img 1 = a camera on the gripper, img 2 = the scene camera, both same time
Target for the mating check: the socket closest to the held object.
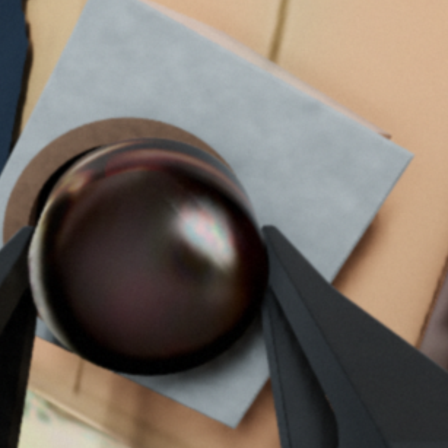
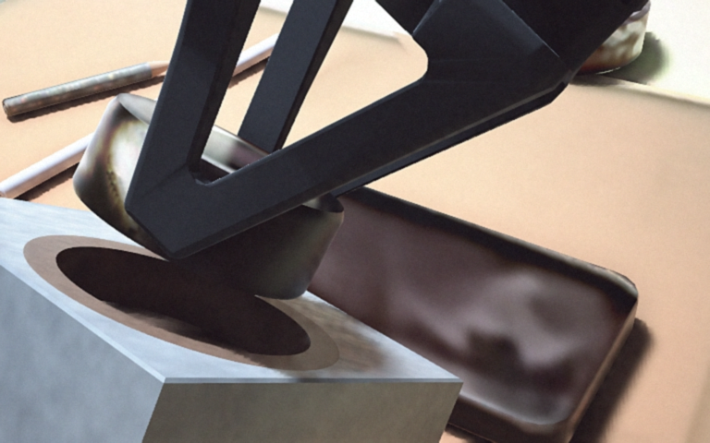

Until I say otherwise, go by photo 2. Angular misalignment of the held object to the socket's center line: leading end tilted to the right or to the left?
Left

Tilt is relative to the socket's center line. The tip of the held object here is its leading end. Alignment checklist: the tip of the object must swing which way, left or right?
right

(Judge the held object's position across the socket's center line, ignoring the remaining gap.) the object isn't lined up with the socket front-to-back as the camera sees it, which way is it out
back, away from the camera

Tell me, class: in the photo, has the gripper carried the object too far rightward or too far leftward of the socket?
It has carried it too far leftward.

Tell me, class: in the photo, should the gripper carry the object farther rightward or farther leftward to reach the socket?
It should carry it farther rightward.

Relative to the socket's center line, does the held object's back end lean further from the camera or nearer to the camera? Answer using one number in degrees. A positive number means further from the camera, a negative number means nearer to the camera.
-2

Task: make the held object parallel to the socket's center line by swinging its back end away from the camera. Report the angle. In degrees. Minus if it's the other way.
2
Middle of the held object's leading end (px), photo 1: [149, 237]
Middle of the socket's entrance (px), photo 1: [128, 241]
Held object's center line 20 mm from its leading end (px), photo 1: [148, 280]
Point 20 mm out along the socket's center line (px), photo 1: [125, 271]
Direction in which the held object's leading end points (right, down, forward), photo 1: [-0.01, -0.36, 0.93]
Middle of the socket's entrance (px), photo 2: [186, 298]
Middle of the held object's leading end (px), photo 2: [190, 235]
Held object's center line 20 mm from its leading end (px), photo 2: [233, 152]
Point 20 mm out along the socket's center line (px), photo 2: [219, 208]
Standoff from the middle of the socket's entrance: 11.3 mm
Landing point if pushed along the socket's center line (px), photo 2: [172, 284]
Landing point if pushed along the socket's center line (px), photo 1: [149, 222]
